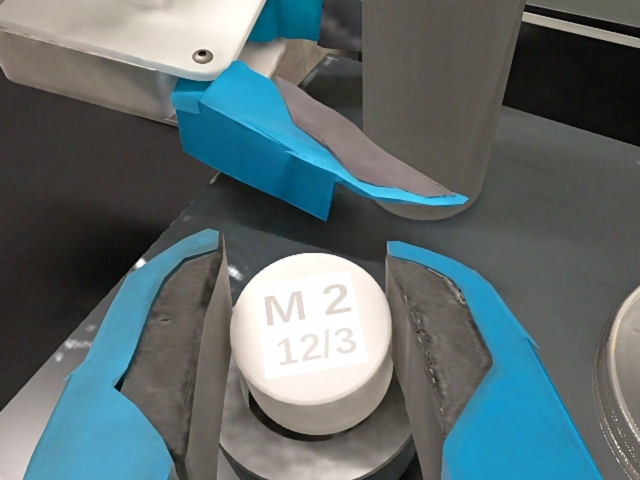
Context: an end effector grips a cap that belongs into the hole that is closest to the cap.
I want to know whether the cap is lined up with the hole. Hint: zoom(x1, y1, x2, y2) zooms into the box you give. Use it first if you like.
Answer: zoom(210, 190, 500, 480)
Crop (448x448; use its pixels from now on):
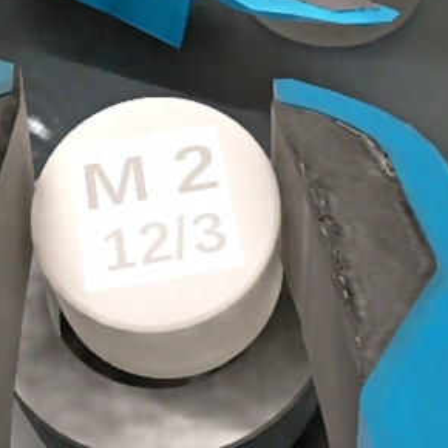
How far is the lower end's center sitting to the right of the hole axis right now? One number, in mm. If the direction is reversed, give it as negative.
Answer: +2.1
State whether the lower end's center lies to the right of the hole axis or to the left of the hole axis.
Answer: Right
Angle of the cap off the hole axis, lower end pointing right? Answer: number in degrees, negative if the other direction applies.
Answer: +2
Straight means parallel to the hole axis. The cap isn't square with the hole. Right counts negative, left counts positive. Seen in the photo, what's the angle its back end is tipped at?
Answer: 2°
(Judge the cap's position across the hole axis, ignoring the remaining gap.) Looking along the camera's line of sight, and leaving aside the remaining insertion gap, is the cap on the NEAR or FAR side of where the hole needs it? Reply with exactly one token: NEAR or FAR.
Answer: NEAR
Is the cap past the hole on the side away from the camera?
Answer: No
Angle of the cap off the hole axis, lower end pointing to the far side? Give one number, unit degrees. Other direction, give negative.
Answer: +7
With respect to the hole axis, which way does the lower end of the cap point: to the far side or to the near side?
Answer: Far side
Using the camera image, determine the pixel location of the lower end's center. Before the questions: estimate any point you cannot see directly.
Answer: x=168, y=260
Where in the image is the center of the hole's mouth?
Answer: x=159, y=274
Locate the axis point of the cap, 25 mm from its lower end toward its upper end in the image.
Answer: x=155, y=209
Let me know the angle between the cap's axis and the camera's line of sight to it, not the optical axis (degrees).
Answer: 19°
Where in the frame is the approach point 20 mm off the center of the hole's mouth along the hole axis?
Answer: x=151, y=225
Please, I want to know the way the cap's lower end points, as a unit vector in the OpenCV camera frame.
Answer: [0.08, 0.50, 0.86]
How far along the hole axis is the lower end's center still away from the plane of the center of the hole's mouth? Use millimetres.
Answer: 10.1 mm
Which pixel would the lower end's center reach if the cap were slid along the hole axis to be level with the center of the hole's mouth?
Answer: x=171, y=284
